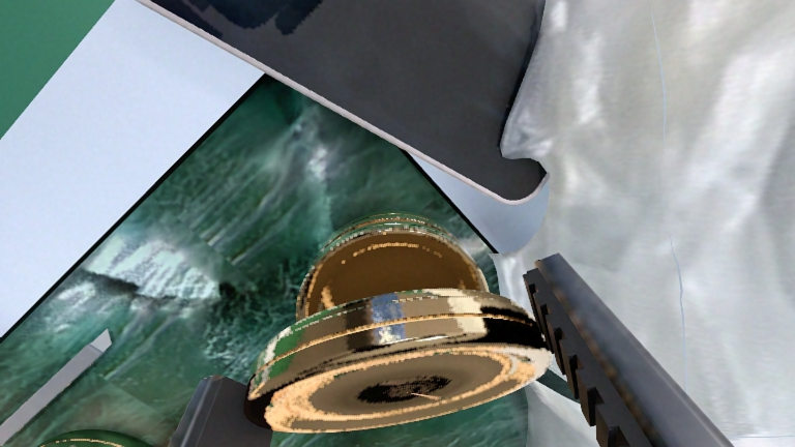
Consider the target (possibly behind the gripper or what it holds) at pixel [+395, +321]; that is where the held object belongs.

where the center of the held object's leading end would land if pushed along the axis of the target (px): (395, 303)
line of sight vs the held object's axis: 72.6 degrees

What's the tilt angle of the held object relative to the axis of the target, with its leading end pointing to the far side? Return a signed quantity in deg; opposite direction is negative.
-29.2
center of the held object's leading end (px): (399, 355)
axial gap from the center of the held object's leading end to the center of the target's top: 24.9 mm

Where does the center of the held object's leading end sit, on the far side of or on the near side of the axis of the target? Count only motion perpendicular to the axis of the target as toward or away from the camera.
near side

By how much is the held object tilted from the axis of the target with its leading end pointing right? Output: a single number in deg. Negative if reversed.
-3.3

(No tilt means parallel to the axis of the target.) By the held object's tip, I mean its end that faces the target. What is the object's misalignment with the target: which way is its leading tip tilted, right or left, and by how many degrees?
Left, 3.3 degrees
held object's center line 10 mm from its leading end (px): (405, 396)
